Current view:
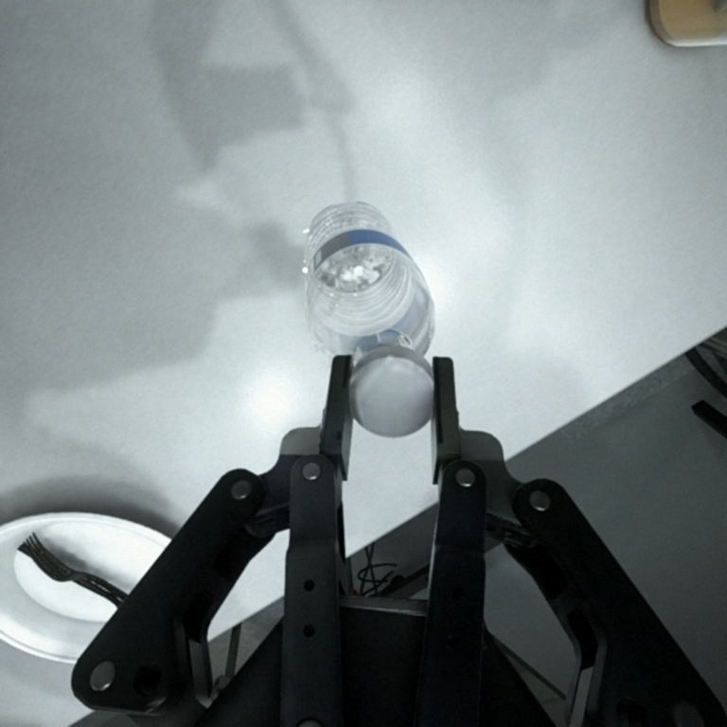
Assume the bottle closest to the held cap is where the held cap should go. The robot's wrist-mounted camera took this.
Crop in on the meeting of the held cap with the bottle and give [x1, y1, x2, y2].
[280, 260, 450, 430]
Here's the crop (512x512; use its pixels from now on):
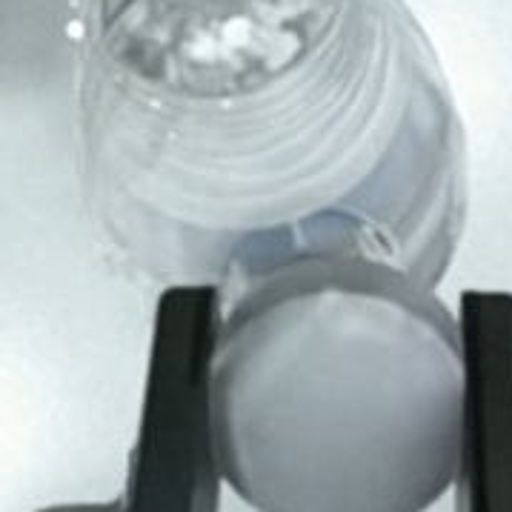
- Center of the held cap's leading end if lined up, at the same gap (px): (341, 393)
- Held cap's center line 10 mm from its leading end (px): (337, 412)
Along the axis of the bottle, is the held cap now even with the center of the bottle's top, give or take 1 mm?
No
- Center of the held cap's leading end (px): (340, 374)
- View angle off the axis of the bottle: 30°
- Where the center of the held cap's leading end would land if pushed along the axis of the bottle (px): (320, 308)
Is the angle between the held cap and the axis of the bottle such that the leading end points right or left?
Right
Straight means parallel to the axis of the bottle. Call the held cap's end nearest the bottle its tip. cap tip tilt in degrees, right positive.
9
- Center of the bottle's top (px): (320, 326)
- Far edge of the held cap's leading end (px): (371, 485)
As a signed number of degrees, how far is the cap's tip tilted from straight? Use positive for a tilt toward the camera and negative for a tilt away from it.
-9°
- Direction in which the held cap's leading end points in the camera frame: [0.09, -0.37, 0.92]
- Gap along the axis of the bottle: 15.9 mm
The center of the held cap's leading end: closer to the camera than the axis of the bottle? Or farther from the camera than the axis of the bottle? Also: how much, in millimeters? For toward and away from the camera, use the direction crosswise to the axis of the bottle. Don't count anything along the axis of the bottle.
2.5 mm closer
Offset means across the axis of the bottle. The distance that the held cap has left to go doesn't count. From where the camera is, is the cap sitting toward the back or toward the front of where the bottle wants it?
front
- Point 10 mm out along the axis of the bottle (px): (333, 367)
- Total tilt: 13°
